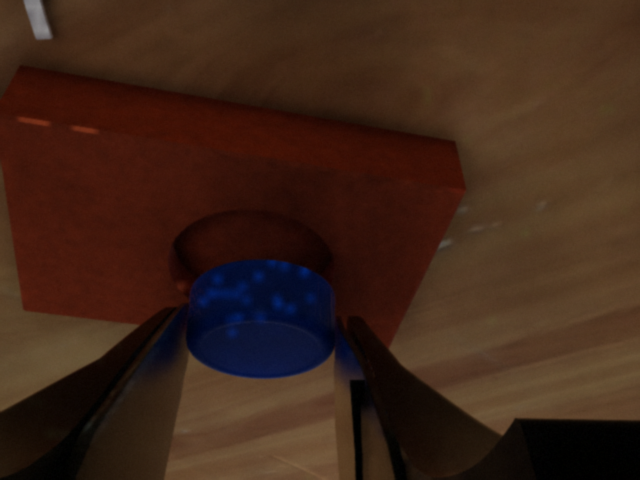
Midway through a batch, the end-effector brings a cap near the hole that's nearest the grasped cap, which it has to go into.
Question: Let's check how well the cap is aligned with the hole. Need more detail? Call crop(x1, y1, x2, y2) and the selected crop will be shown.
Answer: crop(110, 90, 430, 410)
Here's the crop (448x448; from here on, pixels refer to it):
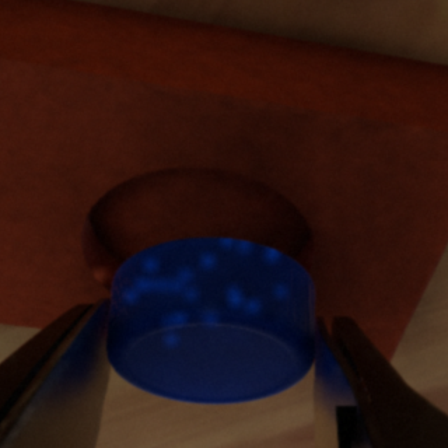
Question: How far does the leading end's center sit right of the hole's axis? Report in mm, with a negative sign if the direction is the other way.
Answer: 3
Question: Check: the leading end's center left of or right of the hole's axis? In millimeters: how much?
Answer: 3 mm right
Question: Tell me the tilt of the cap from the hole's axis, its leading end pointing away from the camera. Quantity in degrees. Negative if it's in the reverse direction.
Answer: -9
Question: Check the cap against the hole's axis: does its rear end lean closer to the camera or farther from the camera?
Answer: Farther
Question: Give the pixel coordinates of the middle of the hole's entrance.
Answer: (198, 251)
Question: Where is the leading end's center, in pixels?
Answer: (214, 292)
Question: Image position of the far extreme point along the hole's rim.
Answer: (193, 322)
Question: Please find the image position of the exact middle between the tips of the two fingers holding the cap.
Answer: (213, 300)
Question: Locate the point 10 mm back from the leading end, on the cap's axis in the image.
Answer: (211, 352)
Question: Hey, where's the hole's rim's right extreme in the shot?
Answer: (313, 259)
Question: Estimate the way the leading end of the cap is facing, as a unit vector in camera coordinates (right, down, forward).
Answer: [-0.01, -0.81, 0.58]
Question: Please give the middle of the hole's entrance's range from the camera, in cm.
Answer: 15.1 cm
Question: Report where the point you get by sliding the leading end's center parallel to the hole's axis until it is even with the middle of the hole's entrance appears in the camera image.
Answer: (217, 251)
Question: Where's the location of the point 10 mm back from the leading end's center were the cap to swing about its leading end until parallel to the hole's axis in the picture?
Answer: (210, 347)
